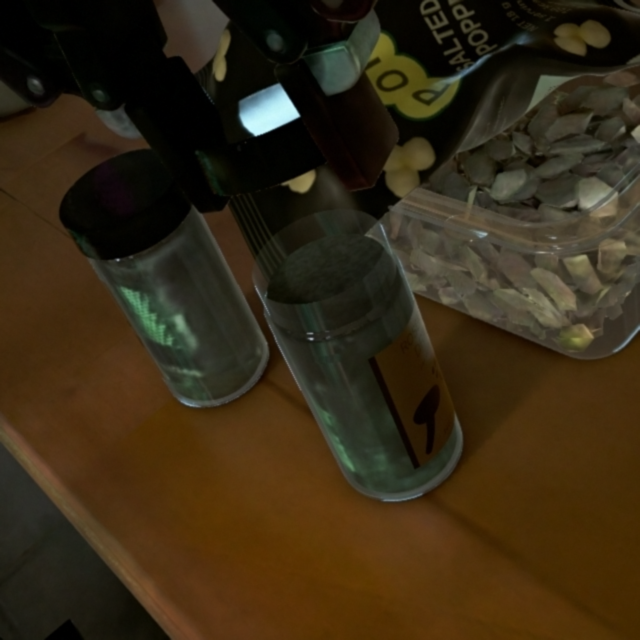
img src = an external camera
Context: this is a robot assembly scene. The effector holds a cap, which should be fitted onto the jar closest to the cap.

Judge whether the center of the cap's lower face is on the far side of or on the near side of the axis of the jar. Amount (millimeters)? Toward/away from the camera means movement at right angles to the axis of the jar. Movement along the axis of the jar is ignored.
far side, 1.9 mm
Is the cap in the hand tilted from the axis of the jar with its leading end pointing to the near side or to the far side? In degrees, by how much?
near side, 15°
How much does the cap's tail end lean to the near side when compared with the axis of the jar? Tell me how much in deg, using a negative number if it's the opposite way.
-15
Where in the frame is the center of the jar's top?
(327, 276)
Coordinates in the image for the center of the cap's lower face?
(287, 153)
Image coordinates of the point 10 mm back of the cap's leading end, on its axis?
(272, 118)
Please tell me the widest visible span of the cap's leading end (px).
172 px
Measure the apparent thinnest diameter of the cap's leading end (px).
49 px
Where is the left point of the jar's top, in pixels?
(267, 301)
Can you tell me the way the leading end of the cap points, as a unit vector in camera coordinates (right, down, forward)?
[0.37, 0.82, 0.43]
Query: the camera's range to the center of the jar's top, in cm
29.1 cm
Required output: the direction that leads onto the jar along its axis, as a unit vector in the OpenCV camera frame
[0.31, 0.70, 0.65]
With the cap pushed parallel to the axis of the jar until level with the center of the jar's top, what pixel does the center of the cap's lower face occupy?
(335, 268)
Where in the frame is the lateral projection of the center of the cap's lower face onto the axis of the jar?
(277, 162)
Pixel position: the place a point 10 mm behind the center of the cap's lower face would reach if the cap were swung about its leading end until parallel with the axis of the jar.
(274, 122)
